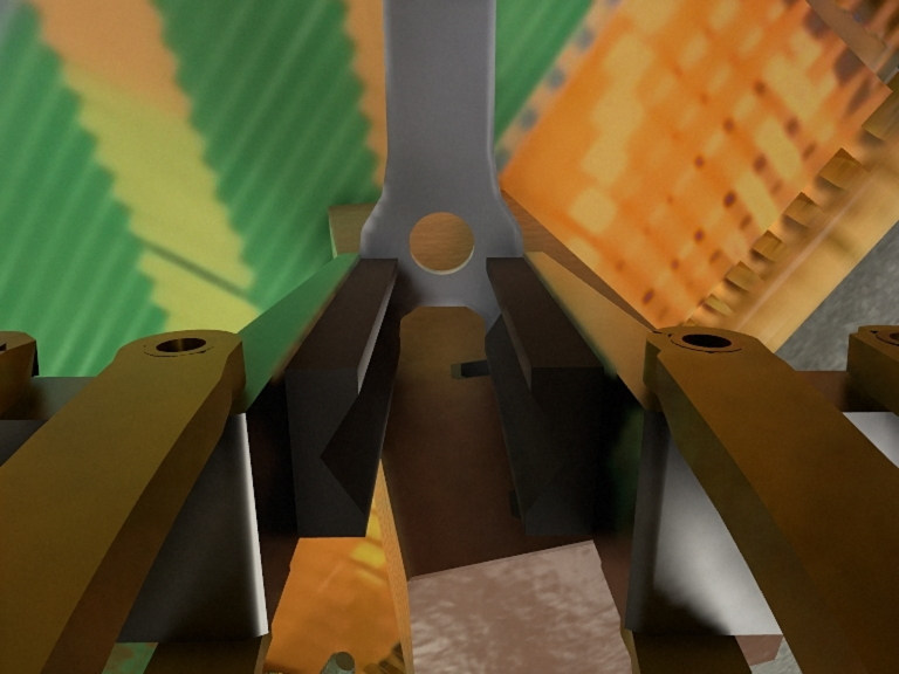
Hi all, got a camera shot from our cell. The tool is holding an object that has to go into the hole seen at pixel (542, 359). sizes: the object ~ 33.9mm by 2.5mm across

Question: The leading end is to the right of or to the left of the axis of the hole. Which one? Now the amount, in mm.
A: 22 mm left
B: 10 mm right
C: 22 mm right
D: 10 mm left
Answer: A
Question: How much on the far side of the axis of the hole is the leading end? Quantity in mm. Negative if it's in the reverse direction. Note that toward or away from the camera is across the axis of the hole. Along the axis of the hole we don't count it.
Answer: 3
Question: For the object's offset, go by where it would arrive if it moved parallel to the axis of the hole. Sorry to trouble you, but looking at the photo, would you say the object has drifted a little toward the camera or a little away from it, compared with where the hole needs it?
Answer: away
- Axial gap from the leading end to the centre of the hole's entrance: 1 mm
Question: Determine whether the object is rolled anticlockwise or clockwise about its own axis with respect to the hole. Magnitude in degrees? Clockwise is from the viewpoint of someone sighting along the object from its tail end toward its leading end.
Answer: Clockwise, 13°
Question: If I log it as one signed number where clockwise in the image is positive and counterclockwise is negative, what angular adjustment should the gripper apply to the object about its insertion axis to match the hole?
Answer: -13°
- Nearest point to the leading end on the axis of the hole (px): (543, 355)
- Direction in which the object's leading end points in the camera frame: [0.00, 0.88, 0.48]
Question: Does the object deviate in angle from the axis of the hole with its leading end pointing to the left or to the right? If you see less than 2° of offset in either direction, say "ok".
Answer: ok
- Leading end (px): (442, 347)
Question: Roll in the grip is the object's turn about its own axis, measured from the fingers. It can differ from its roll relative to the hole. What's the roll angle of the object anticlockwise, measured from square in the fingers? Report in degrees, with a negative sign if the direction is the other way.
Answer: 0
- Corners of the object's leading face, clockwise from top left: (380, 345), (507, 344), (508, 349), (379, 350)
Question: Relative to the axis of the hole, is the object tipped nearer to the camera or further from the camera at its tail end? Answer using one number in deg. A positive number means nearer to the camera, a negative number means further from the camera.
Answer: -1
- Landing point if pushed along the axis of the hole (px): (442, 350)
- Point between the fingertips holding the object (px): (442, 306)
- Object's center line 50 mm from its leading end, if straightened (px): (435, 110)
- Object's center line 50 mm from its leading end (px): (440, 109)
